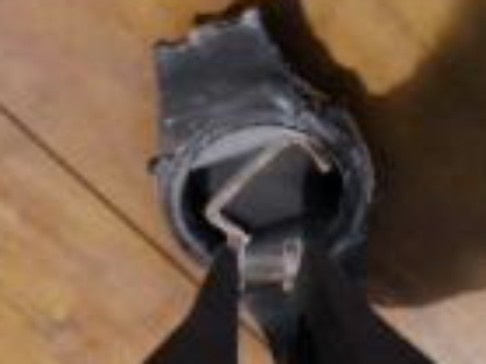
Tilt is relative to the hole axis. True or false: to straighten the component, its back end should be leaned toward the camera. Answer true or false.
true
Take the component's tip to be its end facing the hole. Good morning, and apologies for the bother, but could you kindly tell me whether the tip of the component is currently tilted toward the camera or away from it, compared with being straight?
Toward
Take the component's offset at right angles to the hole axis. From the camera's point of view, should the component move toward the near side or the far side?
Toward the far side.
